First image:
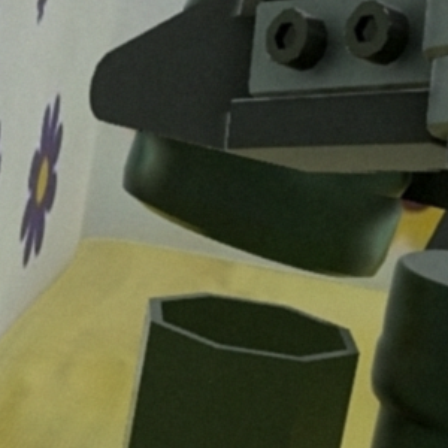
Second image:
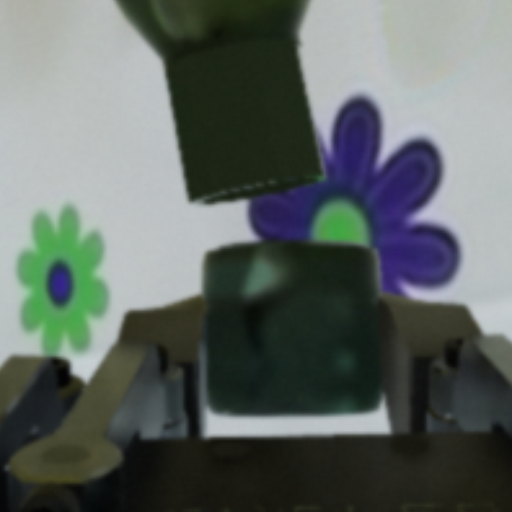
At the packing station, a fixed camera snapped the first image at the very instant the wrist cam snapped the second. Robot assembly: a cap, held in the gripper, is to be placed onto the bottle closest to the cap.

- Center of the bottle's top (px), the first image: x=252, y=325
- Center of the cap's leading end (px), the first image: x=246, y=237
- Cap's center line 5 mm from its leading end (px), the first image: x=261, y=196
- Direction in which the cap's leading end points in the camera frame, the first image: [-0.34, 0.93, 0.12]
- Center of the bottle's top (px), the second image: x=259, y=191
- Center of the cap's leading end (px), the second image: x=290, y=246
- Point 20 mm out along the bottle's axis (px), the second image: x=280, y=302
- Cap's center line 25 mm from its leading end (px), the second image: x=294, y=391
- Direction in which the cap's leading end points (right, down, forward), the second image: [-0.02, -0.96, 0.27]
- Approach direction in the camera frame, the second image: [-0.19, -0.96, 0.22]
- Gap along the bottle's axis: 10.8 mm
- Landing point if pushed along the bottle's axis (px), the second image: x=278, y=187
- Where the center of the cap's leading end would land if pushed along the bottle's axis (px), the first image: x=230, y=326
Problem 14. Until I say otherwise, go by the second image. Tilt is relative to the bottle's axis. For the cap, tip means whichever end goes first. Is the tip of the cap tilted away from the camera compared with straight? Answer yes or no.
yes
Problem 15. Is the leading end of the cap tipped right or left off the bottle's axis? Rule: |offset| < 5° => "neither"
Right
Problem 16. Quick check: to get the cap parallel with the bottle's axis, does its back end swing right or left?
Right
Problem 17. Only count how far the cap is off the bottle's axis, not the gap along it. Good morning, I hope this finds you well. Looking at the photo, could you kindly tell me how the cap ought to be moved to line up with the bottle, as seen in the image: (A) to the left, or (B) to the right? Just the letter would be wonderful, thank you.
A
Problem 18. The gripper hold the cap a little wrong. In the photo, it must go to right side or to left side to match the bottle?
Left side
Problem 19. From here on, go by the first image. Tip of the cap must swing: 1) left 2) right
2
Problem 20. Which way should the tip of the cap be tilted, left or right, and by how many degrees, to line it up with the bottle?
Right, 9 degrees
